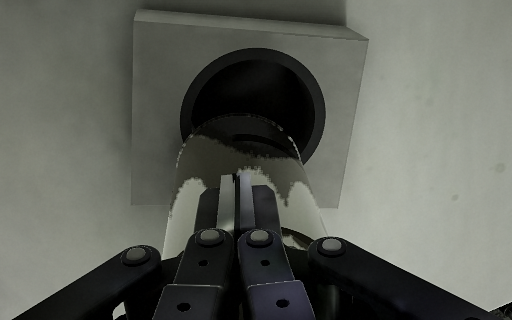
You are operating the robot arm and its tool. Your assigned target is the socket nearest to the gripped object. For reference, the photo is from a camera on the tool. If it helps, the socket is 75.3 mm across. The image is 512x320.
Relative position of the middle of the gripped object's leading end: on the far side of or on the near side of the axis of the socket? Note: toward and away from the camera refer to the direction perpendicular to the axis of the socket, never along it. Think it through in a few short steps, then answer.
Leading end at (239, 172), socket at (254, 121)
Gap along the axis ≈ 19.1 mm
Pushed straight in, it lands at (235, 159)
Its miss has a component of 29.2 px to the far side
Scale that way ≈ 1.51 px/mm
Offset = 29.2 / 1.51 = 19.3 mm
Final answer: Far side

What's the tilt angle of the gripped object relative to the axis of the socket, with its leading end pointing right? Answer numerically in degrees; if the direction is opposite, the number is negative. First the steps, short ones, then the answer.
Leading end at (239, 172)
10 mm back along its center line: (239, 179)
If it were straight, that would be at (241, 179)
The difference has a component of 1.4 px left
At about 1.76 px/mm, that's 1.4 / 1.76 = 0.8 mm
Its rear end leans asin(0.8 / 10) = 5° that way, so its leading end points right
Final answer: 5

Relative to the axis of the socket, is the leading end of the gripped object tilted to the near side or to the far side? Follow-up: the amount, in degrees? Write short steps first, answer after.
Leading end at (239, 172)
10 mm back along its center line: (239, 179)
If it were straight, that would be at (241, 179)
The difference has a component of 0.5 px to the near side
At about 1.57 px/mm, that's 0.5 / 1.57 = 0.3 mm
Its rear end leans asin(0.3 / 10) = 2° that way, so its leading end points to the far side
Final answer: Far side, 2°

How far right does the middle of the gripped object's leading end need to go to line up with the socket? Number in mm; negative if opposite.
19.0
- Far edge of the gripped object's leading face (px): (259, 223)
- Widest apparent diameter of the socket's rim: 125 px
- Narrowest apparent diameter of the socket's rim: 116 px
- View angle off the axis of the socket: 21°
